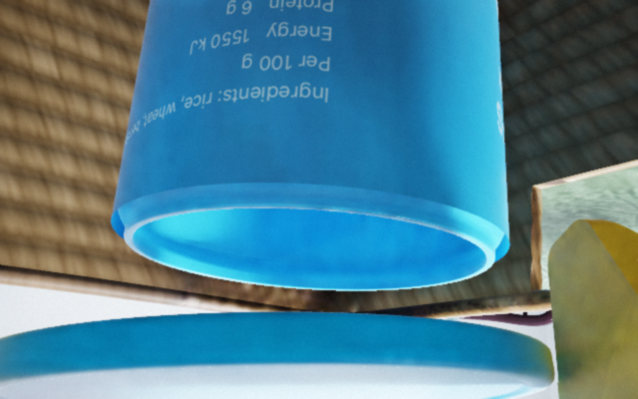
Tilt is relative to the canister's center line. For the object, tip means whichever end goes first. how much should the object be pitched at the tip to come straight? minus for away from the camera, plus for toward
+5.9°
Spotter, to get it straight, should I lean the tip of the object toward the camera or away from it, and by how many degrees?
Toward the camera, 5.9°
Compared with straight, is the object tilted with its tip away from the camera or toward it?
It's tilted with its tip away from the camera.
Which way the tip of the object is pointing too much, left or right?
It points too much to the left.
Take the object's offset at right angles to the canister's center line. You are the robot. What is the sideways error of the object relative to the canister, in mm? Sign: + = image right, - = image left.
-6.7 mm
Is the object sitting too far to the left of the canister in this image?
Yes
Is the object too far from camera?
No
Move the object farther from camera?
Yes
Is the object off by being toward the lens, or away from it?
Toward the lens, 27.0 mm.
